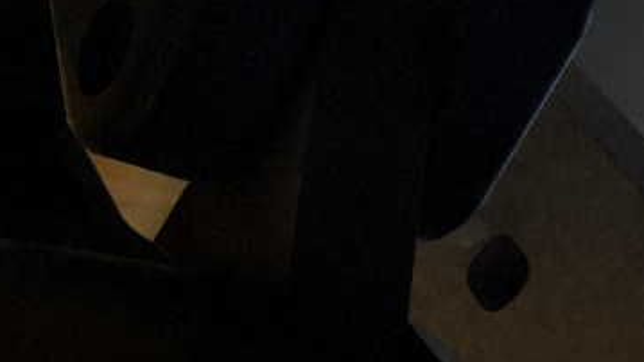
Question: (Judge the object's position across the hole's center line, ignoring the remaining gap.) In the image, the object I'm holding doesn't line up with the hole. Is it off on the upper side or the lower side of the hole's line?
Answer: upper

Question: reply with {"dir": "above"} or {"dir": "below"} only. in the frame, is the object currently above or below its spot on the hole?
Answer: {"dir": "above"}

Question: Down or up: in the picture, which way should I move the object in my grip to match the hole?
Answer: down

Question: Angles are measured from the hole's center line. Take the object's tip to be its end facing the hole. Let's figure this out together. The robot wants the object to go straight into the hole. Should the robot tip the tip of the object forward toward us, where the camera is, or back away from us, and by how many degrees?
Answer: Back away from us, 5 degrees.

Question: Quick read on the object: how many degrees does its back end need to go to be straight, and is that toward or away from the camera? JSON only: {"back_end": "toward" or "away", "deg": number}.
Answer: {"back_end": "toward", "deg": 5}

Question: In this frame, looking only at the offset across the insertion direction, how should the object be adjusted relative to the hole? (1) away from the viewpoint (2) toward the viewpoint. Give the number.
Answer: 1

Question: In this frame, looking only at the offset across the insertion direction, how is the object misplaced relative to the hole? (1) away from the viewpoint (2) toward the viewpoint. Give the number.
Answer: 2
